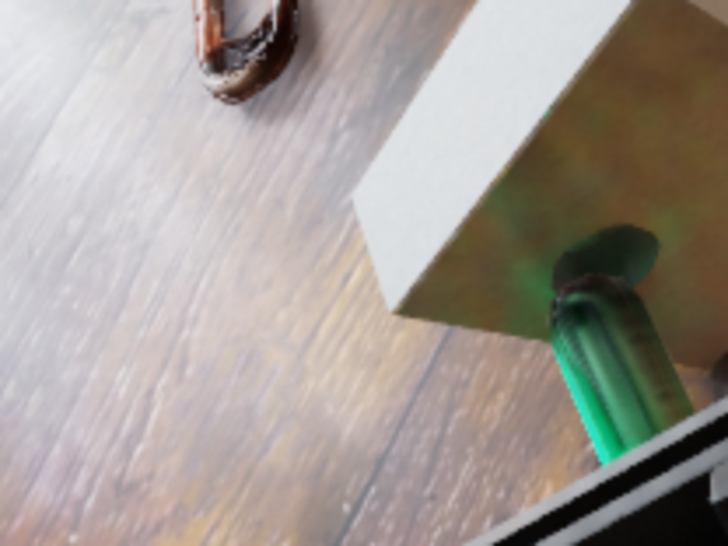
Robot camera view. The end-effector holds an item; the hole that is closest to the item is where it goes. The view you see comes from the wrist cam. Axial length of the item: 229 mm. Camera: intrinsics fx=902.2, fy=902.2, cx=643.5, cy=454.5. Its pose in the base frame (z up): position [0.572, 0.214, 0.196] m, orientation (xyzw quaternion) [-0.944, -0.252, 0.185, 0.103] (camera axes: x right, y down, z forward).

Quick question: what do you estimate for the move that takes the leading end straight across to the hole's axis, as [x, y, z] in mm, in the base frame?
[3.4, 4.9, 1.1]
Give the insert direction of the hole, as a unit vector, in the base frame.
[-0.82, 0.57, 0.00]
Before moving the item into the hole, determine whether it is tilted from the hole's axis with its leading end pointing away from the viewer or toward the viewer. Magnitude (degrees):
Toward, 2°
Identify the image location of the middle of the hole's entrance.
x=605, y=266
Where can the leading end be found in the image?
x=581, y=290
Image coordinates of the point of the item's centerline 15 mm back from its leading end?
x=612, y=356
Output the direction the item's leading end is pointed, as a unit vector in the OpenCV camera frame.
[-0.38, -0.85, 0.36]
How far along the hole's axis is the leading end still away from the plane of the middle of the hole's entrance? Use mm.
1.2 mm
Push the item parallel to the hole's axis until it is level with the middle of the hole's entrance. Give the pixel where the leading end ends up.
x=579, y=284
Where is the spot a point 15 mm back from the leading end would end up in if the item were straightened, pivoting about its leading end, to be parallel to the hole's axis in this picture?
x=610, y=355
